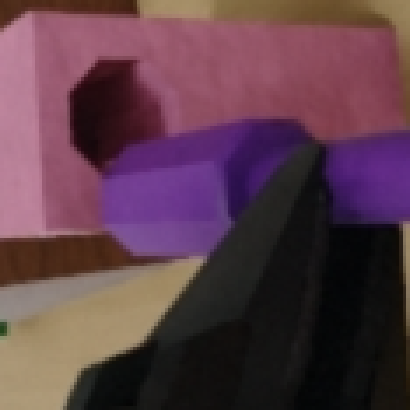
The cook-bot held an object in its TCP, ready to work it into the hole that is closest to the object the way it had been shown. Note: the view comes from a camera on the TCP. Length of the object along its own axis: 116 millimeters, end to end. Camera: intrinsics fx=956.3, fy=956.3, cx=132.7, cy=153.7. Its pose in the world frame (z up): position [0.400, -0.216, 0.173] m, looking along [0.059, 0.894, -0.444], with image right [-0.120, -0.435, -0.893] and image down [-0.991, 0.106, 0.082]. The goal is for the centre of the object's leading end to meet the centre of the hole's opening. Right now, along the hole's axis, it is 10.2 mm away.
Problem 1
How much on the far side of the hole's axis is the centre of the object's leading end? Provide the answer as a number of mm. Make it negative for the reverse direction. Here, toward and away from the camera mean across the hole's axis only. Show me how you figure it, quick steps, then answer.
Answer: Leading end at (148, 199), hole at (126, 118)
Gap along the axis ≈ 10.2 mm
Pushed straight in, it lands at (122, 203)
Its miss has a component of 22.8 px closer to the camera
Scale that way ≈ 5.08 px/mm
Offset = 22.8 / 5.08 = 4.5 mm
=> -4.5
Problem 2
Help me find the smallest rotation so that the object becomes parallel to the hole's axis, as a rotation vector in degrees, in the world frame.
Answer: [2, 0, 1]
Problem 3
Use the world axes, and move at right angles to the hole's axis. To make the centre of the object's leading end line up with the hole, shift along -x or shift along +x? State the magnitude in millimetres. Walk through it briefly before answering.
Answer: Move down in the image ≈ -14.4 mm, along [-0.99, 0.00, -0.12]
Move farther from the camera ≈ 4.5 mm, along [0.12, 0.00, -0.99]
x: -14.4 × -0.99 + 4.5 × 0.12 = 14.8 mm
=> +x, 14.8 mm
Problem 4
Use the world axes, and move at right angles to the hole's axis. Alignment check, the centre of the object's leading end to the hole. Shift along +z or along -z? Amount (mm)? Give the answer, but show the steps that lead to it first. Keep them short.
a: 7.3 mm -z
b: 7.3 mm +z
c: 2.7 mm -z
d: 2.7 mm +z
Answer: Move down in the image ≈ -14.4 mm, along [-0.99, 0.00, -0.12]
Move farther from the camera ≈ 4.5 mm, along [0.12, 0.00, -0.99]
z: -14.4 × -0.12 + 4.5 × -0.99 = -2.7 mm
=> c
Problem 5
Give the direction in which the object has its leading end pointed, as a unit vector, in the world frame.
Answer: [0.02, 1.00, -0.03]
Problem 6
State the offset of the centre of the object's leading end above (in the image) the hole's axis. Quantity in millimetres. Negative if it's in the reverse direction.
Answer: -14.4
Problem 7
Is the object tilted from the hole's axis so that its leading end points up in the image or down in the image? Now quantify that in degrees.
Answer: Up, 1 degree
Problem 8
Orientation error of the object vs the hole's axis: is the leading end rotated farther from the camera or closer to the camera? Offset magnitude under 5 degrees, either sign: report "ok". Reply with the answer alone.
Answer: ok
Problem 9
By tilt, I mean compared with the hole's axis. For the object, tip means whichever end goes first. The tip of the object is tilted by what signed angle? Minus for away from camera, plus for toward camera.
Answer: -2°
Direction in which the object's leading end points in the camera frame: [-0.41, 0.08, 0.91]
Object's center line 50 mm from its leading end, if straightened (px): (336, 172)
